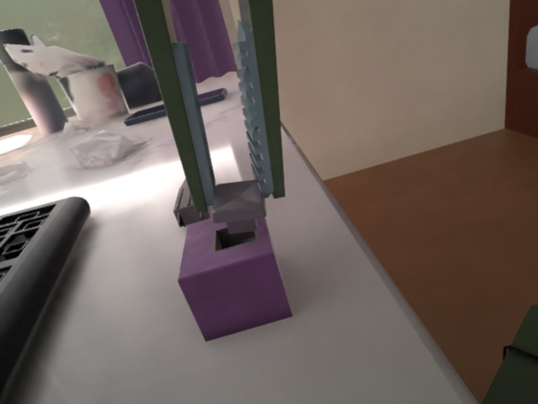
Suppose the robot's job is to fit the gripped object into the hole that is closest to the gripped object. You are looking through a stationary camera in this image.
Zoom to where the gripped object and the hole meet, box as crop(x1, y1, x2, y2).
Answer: crop(200, 190, 320, 310)
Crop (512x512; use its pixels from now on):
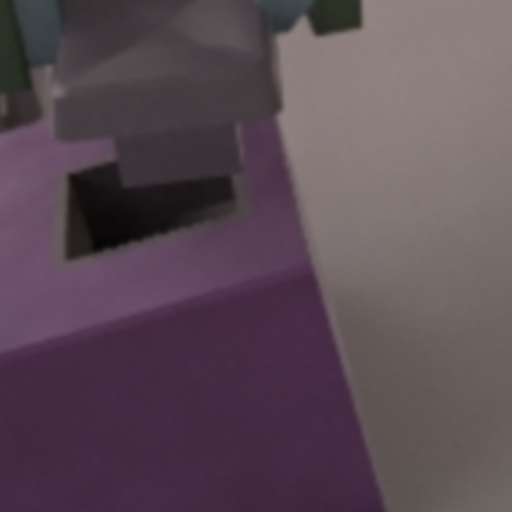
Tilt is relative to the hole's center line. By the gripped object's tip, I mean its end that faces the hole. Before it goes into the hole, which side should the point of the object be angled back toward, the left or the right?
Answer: It should be angled back toward the right.
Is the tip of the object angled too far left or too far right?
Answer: Too far left
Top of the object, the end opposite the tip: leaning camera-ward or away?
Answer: Camera-ward
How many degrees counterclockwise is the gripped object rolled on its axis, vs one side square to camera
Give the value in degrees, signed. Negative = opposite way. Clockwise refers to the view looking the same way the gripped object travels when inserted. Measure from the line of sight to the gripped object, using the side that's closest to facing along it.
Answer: -6
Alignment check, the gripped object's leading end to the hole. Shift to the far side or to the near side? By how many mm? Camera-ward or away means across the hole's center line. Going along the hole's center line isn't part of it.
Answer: far side, 4.8 mm
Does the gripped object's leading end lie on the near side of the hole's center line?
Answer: yes
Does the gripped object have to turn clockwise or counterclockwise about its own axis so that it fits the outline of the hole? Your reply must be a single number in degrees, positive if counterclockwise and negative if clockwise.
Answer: 5
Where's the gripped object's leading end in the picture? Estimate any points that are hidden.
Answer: (182, 144)
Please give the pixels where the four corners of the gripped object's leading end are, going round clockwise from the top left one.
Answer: (126, 116), (238, 103), (243, 173), (123, 187)
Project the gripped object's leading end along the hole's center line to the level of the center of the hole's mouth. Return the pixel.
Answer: (202, 205)
